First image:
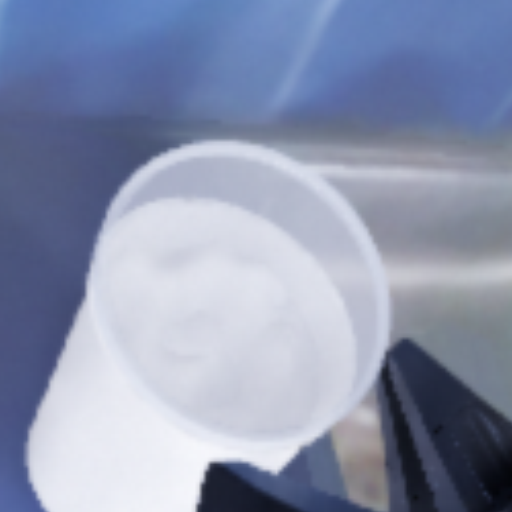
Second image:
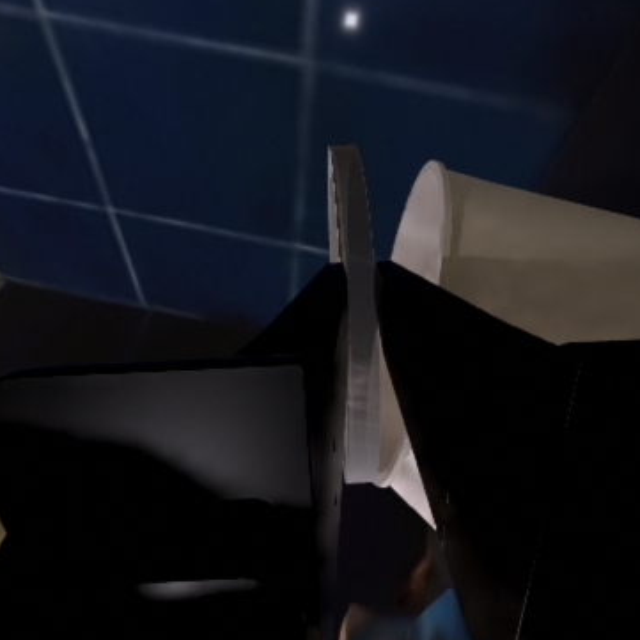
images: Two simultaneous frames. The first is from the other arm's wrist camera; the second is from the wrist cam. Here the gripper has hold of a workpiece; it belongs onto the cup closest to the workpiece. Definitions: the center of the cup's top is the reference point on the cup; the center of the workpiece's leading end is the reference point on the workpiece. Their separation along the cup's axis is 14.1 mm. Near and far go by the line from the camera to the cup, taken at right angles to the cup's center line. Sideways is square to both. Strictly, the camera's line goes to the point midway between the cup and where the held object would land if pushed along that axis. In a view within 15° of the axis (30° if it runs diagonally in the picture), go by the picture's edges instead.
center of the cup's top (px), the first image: [229, 315]
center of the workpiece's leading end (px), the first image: [243, 292]
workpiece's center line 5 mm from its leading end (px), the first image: [247, 286]
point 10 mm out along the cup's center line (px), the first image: [239, 300]
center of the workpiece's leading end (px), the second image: [359, 306]
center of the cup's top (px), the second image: [397, 315]
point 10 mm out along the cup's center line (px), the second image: [370, 309]
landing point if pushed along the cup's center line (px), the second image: [397, 313]
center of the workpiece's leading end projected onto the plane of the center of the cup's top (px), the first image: [228, 313]
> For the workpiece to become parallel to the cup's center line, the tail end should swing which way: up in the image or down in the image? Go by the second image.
up
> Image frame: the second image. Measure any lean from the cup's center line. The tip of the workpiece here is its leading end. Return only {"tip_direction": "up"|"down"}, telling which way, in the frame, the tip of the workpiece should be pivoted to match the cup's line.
{"tip_direction": "down"}
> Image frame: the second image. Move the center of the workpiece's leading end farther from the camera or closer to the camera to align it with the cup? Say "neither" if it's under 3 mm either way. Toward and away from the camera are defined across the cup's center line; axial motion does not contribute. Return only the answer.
neither
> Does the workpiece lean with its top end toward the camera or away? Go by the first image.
toward
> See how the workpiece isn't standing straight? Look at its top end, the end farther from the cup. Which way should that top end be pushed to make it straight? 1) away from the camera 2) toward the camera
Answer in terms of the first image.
1
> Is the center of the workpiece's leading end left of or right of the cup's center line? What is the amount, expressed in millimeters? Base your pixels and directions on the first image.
1 mm left
